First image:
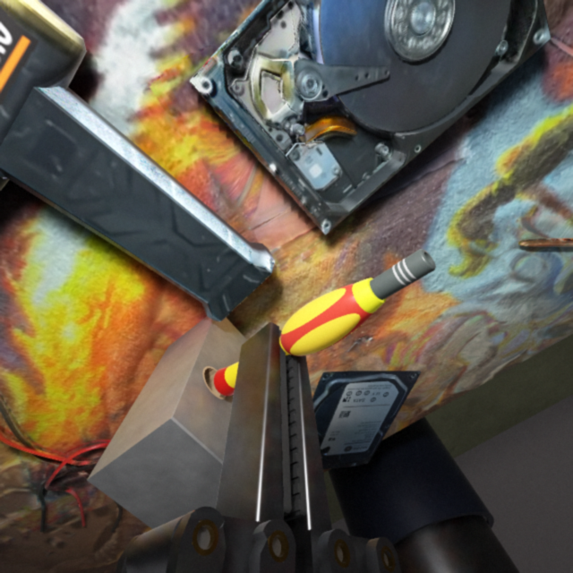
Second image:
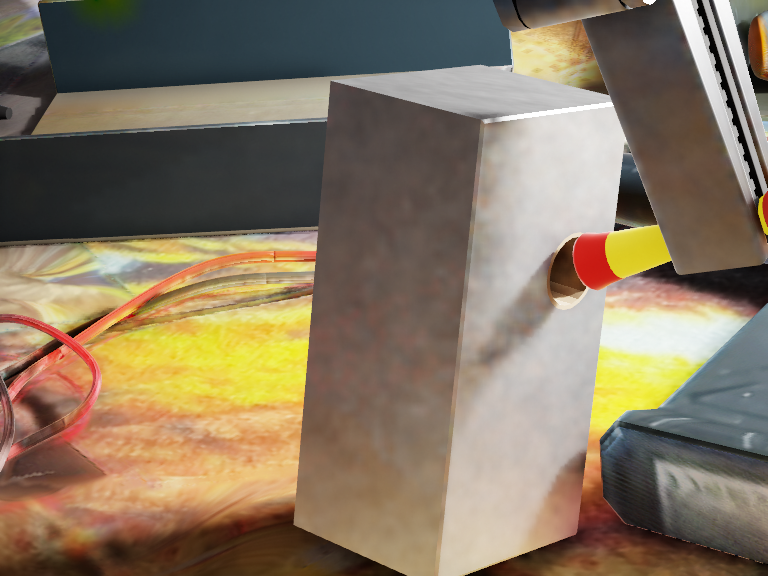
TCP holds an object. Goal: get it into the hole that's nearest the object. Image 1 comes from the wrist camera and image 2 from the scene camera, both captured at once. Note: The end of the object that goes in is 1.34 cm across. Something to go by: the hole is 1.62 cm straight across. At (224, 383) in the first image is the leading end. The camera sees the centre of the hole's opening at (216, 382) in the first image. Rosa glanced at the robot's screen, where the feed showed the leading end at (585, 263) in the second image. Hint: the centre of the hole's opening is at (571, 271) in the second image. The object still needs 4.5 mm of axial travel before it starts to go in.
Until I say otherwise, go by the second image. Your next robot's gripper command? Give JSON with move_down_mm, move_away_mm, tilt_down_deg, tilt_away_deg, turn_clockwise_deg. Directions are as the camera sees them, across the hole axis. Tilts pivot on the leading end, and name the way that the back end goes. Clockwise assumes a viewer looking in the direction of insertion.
{"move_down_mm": 2.6, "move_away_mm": 2.3, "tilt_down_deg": 27, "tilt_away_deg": 1, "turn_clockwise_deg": 0}
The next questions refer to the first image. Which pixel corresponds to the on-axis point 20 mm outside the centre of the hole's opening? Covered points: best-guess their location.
(247, 359)
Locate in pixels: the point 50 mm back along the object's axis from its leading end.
(292, 342)
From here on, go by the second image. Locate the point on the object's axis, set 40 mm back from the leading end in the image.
(737, 223)
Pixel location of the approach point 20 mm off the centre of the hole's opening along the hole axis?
(641, 292)
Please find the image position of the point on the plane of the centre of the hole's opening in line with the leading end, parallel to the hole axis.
(569, 258)
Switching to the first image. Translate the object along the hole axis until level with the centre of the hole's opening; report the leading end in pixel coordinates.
(217, 388)
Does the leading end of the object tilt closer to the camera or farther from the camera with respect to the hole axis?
farther
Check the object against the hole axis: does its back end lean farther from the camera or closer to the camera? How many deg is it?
closer, 26.5°
